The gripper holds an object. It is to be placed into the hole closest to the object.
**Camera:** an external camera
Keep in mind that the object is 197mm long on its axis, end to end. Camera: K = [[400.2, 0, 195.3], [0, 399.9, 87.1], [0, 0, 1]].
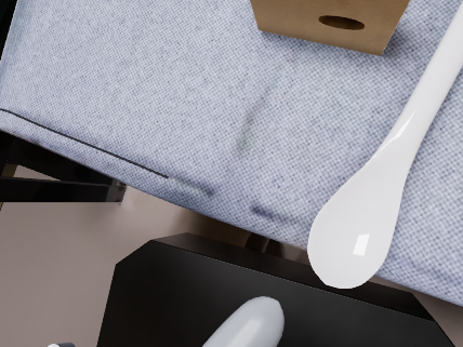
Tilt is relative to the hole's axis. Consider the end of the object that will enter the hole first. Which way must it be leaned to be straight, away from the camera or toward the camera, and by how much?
Toward the camera, 10°

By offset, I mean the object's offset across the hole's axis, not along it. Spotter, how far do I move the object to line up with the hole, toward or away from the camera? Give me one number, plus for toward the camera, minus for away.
-1.6 mm

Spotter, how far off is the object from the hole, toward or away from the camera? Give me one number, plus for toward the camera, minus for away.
+1.6 mm

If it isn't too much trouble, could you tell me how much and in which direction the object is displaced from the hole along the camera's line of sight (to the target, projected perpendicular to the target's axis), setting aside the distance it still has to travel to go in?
1.6 mm toward the camera

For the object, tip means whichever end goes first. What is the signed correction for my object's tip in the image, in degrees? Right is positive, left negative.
-24°

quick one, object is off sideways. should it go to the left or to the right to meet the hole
to the left
